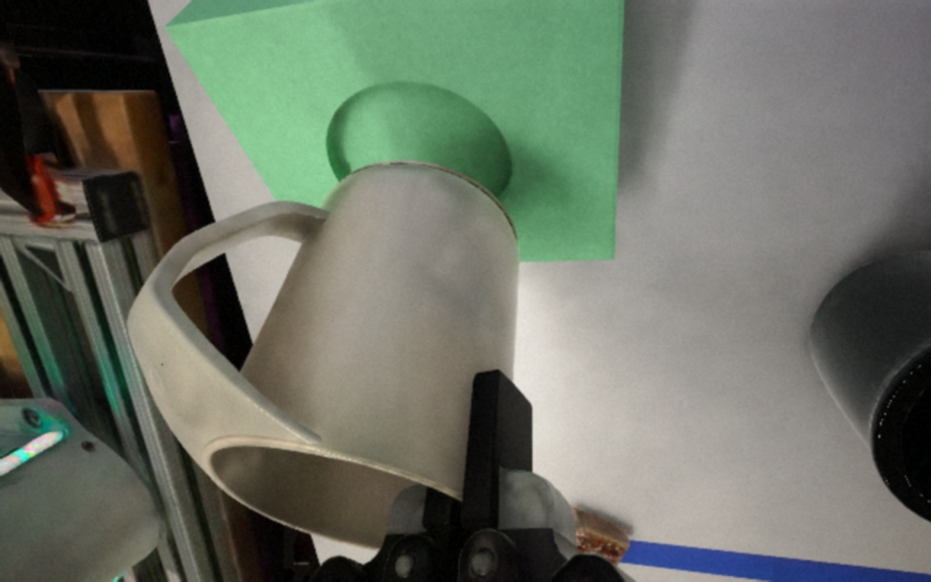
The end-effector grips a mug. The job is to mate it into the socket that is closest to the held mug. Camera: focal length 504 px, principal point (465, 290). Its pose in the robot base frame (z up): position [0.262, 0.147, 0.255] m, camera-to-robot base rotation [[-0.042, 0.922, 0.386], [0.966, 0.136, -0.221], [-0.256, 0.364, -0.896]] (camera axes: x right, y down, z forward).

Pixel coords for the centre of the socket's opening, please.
(419, 168)
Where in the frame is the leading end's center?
(420, 240)
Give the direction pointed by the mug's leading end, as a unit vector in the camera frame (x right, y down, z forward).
[0.13, -0.77, 0.63]
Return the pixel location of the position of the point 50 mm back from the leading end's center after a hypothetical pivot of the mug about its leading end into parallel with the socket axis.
(392, 349)
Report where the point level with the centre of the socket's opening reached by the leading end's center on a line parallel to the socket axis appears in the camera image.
(439, 170)
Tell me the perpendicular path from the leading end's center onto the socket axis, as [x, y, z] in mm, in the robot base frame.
[0.0, -9.1, 1.1]
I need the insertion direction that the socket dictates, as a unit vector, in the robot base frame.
[-0.50, -0.11, -0.86]
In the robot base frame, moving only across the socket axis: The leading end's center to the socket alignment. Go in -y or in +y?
-y
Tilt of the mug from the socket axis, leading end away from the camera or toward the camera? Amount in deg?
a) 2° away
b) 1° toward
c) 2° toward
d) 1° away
a
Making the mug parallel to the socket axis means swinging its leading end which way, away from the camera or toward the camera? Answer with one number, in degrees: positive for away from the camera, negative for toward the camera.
-2
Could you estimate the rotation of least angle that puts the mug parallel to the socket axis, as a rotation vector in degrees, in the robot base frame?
[1, 2, -1]
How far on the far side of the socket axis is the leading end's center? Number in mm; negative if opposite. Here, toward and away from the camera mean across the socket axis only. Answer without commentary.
-2.7
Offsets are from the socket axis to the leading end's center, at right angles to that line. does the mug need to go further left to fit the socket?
yes
